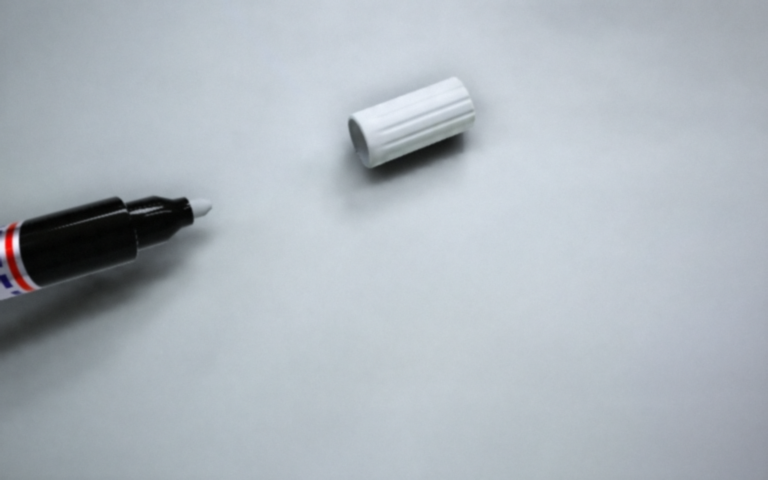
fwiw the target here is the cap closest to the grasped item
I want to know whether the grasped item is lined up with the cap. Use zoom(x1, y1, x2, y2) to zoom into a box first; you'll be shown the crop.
zoom(70, 40, 450, 420)
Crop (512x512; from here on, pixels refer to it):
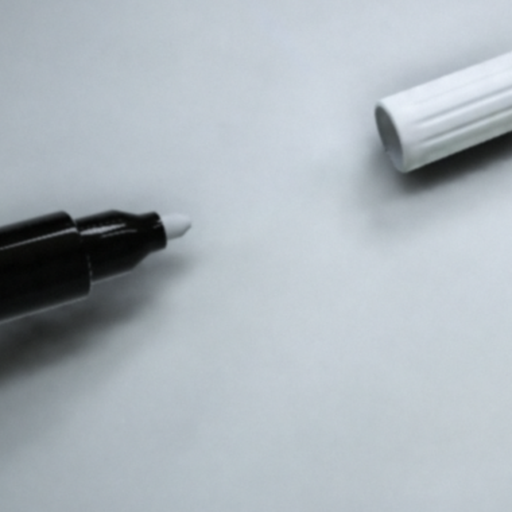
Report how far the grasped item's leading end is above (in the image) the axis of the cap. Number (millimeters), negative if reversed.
-1.3
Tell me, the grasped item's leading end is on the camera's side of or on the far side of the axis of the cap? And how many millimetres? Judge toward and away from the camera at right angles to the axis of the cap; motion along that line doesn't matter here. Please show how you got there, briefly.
Leading end at (191, 221), cap at (389, 137)
Gap along the axis ≈ 38.2 mm
Pushed straight in, it lands at (396, 142)
Its miss has a component of 4.0 px towards the camera
Scale that way ≈ 1.46 px/mm
Offset = 4.0 / 1.46 = 2.7 mm
Final answer: 2.7 mm to the camera's side
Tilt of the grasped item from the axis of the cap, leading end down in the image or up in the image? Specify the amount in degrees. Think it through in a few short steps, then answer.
Leading end at (191, 221)
20 mm back along its center line: (80, 252)
If it were straight, that would be at (79, 263)
The difference has a component of 10.5 px up in the image
At about 6.05 px/mm, that's 10.5 / 6.05 = 1.7 mm
Its tail end leans asin(1.7 / 20) = 5° that way, so its leading end points down in the image
Final answer: 5° down
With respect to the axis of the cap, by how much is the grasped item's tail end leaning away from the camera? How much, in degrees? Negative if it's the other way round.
-10
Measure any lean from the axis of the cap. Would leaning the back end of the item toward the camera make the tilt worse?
Yes
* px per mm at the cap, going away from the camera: 1.5
